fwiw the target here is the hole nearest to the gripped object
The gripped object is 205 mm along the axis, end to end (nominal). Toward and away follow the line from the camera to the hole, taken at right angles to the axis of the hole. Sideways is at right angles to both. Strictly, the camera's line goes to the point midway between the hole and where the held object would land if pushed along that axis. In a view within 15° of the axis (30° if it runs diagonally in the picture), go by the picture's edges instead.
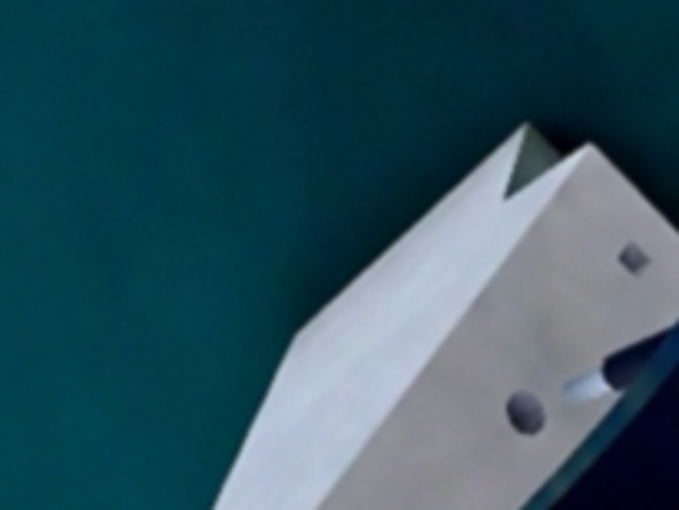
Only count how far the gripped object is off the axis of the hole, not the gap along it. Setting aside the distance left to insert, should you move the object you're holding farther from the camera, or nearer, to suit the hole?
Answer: Nearer

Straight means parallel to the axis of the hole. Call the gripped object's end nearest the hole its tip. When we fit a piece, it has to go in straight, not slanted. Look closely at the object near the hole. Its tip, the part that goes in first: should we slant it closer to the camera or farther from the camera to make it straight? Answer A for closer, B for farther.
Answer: A
